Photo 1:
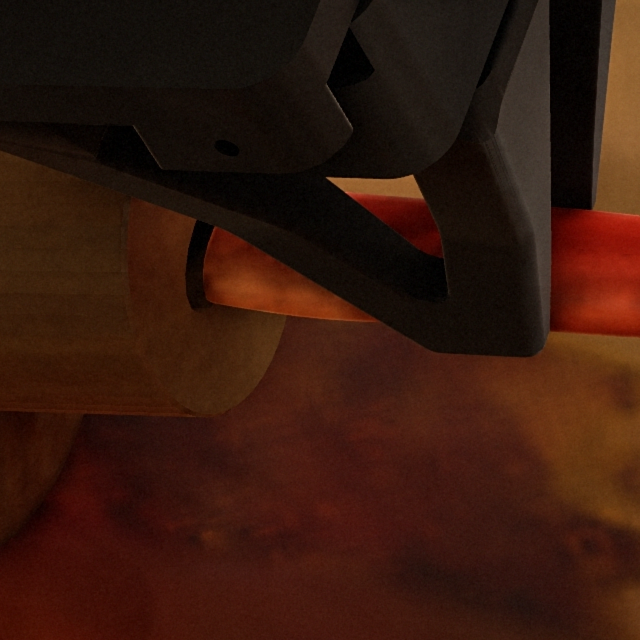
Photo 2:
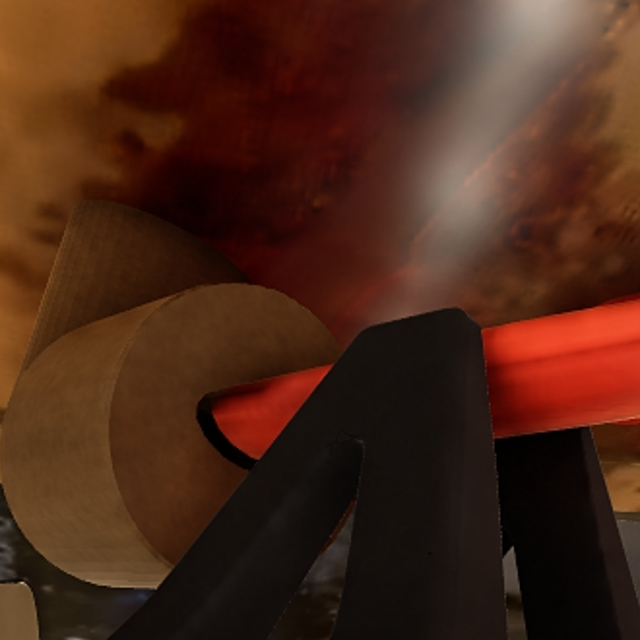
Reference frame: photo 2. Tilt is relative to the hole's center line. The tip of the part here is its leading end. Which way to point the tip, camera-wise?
Away from the camera.
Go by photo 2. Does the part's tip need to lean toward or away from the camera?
It needs to lean away from the camera.
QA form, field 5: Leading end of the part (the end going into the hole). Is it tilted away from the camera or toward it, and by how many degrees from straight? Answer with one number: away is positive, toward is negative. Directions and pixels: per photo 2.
-3°
